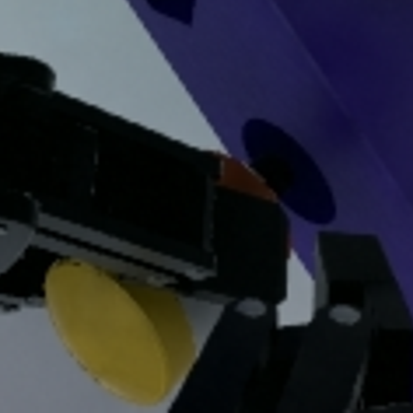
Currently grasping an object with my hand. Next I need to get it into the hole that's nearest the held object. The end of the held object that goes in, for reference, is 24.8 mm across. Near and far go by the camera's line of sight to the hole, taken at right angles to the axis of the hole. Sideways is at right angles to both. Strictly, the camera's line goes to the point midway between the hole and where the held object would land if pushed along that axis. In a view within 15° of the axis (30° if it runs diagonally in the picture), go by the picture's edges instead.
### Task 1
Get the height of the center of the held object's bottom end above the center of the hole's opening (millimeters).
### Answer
5.9
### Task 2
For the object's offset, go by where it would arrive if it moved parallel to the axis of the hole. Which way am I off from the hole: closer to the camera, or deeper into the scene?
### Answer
Closer to the camera.
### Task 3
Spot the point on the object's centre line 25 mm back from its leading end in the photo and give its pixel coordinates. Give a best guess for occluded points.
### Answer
(199, 244)
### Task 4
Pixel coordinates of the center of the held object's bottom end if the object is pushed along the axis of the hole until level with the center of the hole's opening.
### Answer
(297, 152)
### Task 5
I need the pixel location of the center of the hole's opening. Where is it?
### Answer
(287, 171)
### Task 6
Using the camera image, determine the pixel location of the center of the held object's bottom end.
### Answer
(277, 170)
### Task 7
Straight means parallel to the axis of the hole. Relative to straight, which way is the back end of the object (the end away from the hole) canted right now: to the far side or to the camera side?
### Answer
Camera side
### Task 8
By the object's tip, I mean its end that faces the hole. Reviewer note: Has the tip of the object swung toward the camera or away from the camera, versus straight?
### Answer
The tip has swung 13° away from the camera.
